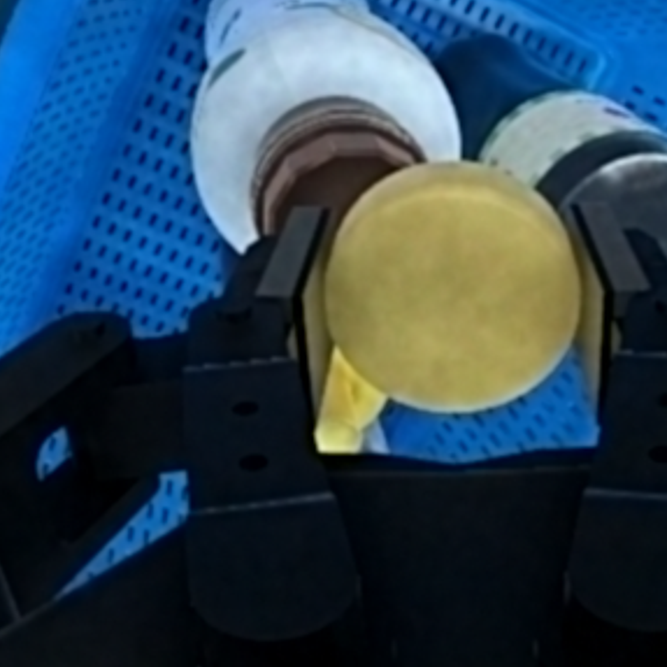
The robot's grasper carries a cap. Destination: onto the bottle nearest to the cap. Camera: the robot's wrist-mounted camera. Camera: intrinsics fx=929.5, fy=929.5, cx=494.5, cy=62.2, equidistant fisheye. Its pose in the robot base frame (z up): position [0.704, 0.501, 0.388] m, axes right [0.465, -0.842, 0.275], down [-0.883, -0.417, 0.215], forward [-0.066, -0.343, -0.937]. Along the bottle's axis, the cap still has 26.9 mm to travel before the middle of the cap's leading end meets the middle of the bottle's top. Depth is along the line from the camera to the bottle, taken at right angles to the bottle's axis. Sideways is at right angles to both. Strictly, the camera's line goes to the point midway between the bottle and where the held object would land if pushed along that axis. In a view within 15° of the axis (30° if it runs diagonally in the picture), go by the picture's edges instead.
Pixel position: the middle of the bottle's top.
[354, 231]
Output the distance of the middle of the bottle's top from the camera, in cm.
18.0 cm
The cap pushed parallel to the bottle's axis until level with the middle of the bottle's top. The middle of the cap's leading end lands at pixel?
[419, 213]
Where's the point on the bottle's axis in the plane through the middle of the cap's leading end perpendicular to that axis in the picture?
[376, 293]
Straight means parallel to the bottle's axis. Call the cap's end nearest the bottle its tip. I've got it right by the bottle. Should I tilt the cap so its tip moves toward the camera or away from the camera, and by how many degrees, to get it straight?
Tip toward the camera, 5°
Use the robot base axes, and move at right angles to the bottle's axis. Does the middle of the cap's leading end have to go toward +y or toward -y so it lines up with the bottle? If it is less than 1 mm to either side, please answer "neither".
+y
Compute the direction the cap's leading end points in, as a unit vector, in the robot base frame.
[0.10, -0.21, -0.97]
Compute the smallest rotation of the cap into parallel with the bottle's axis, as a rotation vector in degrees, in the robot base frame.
[12, 6, 0]
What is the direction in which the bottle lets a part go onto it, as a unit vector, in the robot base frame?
[0.00, 0.00, -1.00]
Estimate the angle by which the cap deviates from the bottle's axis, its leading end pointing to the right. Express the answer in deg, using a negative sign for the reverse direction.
12
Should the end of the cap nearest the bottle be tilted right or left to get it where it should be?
left
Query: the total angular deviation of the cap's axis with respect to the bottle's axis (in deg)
14°
